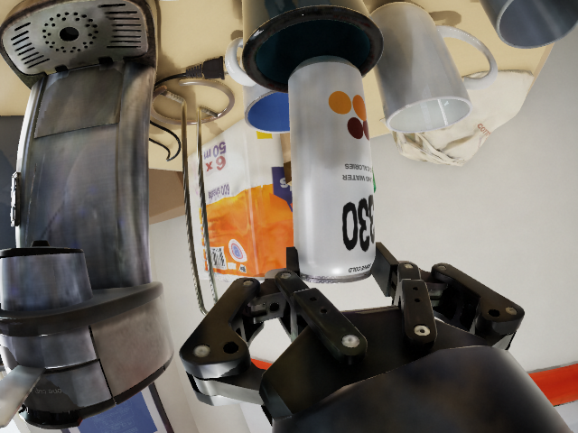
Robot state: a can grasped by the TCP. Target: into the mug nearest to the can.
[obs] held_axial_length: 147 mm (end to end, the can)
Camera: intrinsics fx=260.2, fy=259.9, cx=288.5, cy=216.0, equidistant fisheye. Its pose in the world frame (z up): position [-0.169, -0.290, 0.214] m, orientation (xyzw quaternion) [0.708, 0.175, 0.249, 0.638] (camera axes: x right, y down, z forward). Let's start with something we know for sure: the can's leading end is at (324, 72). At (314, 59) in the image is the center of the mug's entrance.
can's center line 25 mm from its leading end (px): (327, 100)
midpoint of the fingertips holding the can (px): (333, 257)
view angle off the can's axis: 57.1°
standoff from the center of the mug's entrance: 6 mm
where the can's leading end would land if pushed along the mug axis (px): (322, 66)
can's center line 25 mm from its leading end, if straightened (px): (330, 100)

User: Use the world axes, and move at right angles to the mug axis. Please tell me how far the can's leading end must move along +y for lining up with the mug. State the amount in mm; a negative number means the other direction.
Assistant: 4

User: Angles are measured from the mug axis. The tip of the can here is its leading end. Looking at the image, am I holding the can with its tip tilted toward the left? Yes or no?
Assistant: No

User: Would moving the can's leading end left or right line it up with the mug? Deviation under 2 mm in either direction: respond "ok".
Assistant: left

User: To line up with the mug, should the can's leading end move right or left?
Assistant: left

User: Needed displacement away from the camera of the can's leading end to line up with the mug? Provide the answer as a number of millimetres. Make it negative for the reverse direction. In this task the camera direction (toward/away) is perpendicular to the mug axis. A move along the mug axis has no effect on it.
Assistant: -11

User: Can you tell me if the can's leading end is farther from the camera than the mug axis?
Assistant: yes

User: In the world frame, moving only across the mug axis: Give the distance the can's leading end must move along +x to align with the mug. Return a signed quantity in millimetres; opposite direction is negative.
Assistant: -11

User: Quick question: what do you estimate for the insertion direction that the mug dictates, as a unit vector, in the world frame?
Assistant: [0.00, 0.00, -1.00]

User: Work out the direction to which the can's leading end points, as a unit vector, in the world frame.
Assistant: [0.05, 0.07, -1.00]

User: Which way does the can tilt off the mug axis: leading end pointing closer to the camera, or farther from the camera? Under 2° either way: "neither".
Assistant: neither

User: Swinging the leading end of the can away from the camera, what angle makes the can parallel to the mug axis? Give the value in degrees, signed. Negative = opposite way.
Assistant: 0.8
